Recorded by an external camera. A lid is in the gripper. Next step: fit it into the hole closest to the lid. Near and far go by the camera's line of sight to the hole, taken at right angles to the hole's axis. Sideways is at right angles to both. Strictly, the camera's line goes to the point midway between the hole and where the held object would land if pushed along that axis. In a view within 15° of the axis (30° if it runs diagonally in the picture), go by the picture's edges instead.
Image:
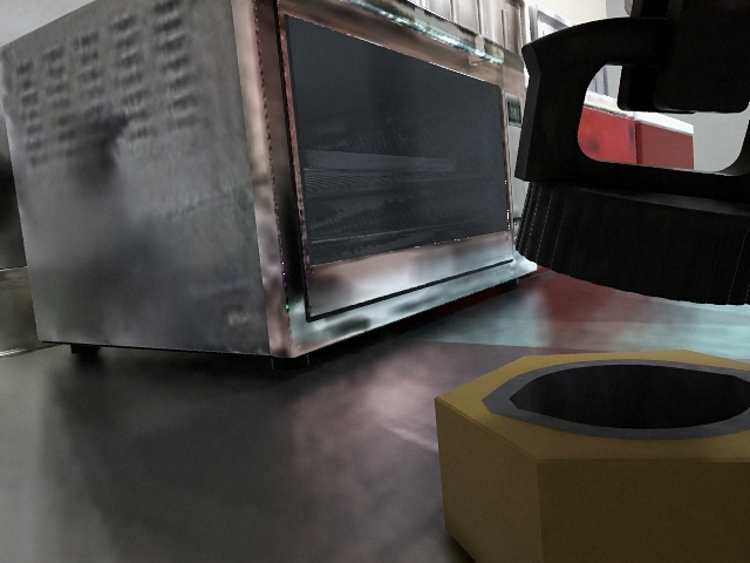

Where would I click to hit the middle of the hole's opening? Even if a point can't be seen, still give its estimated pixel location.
(628, 391)

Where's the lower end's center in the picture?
(632, 267)

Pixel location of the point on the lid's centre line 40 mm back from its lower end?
(665, 127)

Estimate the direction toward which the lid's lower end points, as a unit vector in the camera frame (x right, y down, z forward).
[-0.11, 0.95, 0.28]

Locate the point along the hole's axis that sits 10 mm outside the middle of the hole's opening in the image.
(627, 362)

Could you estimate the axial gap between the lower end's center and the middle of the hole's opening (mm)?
44 mm

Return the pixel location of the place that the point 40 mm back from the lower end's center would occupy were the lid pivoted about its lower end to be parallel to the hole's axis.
(625, 128)

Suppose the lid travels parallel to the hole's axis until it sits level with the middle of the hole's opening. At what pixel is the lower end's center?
(639, 411)

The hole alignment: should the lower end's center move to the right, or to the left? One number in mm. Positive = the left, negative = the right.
3

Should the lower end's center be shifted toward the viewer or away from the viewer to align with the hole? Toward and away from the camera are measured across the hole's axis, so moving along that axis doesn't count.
Away

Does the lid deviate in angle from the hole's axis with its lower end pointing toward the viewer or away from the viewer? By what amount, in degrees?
Away, 5 degrees

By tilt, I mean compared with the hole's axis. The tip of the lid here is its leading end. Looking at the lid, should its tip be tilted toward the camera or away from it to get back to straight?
toward

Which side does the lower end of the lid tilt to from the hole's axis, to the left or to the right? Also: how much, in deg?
Left, 15 degrees

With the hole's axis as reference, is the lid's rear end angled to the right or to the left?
Right
